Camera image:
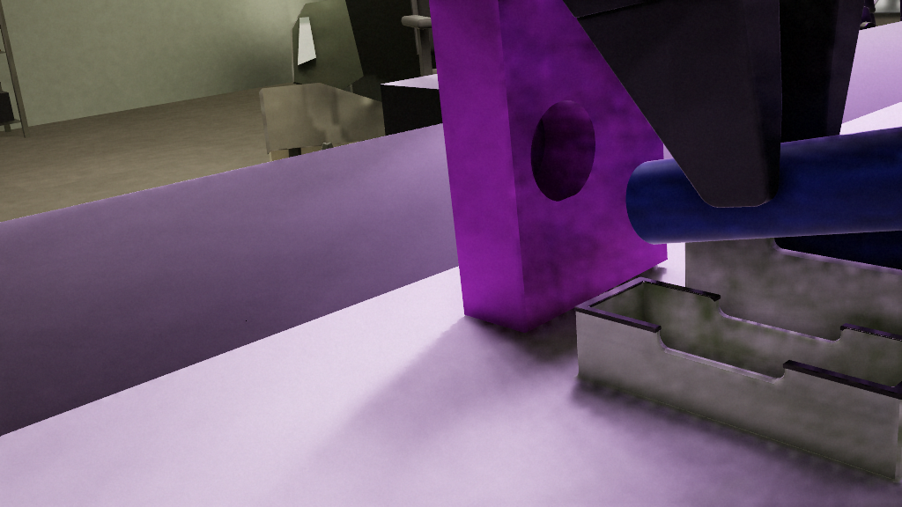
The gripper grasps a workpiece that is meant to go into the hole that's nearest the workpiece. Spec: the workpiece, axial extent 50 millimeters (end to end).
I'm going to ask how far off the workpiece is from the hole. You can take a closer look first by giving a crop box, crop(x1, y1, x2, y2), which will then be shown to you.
crop(402, 0, 902, 500)
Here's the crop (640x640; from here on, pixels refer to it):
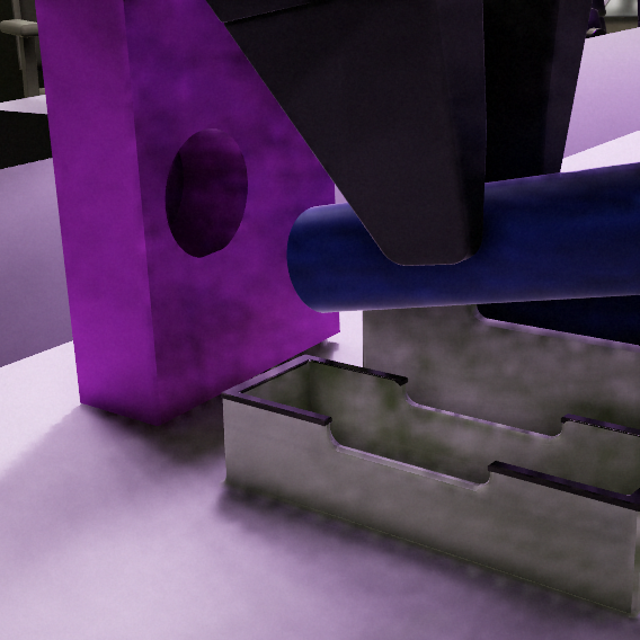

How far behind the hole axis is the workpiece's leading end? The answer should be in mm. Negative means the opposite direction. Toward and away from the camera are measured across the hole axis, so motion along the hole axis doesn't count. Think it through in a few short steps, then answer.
Leading end at (316, 260), hole at (207, 193)
Gap along the axis ≈ 20.1 mm
Pushed straight in, it lands at (206, 243)
Its miss has a component of 5.7 px away from the viewer
Scale that way ≈ 4.27 px/mm
Offset = 5.7 / 4.27 = 1.3 mm
Final answer: +1.3

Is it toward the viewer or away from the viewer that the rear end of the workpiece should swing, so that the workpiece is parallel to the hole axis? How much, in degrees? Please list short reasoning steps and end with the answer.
If it were straight, the workpiece would be seen about 56° from end-on
It's seen about 52° from end-on
Its rear end leans 56 - 52 = 4° toward the viewer, so its leading end points away from the viewer
Final answer: Away, 4°

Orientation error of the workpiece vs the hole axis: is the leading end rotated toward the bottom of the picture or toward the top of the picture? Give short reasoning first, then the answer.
Leading end at (316, 260)
30 mm back along its center line: (515, 240)
If it were straight, that would be at (520, 291)
The difference has a component of 49.7 px toward the top of the picture
At about 8.27 px/mm, that's 49.7 / 8.27 = 6.0 mm
Its rear end leans asin(6.0 / 30) = 12° that way, so its leading end points toward the bottom of the picture
Final answer: Down

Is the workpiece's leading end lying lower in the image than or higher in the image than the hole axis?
Lower

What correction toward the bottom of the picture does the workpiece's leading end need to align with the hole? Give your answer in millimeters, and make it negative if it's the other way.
-7.4
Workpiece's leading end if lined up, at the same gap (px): (319, 206)
